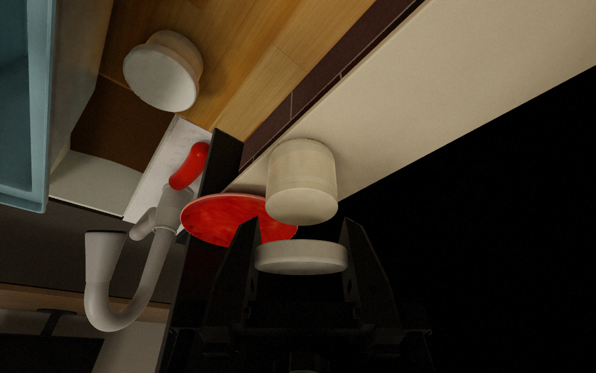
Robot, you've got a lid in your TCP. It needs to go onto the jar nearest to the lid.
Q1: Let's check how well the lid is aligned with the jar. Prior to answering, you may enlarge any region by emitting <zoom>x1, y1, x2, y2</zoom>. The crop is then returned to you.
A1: <zoom>210, 160, 360, 310</zoom>
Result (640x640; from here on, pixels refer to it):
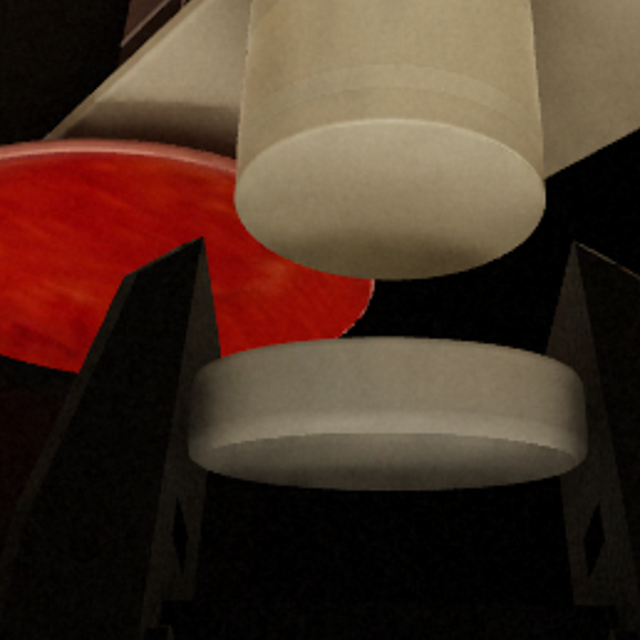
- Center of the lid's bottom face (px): (387, 386)
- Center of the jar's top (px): (389, 211)
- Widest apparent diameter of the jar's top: 310 px
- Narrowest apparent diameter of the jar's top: 157 px
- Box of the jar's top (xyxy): [236, 123, 546, 280]
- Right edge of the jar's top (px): (546, 212)
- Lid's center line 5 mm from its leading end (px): (387, 431)
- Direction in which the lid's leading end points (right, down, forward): [0.01, -0.89, 0.45]
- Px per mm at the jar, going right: 7.9
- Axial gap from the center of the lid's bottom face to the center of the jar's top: 21.7 mm
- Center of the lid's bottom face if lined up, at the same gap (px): (388, 376)
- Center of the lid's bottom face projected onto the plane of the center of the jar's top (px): (388, 223)
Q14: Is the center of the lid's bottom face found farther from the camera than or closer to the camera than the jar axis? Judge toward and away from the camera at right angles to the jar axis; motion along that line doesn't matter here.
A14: Farther
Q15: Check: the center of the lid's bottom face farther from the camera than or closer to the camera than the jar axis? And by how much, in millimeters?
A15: Farther, 3.1 mm
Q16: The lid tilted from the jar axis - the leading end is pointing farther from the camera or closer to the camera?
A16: Closer
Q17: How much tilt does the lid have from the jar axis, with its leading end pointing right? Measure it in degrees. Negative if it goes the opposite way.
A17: 0
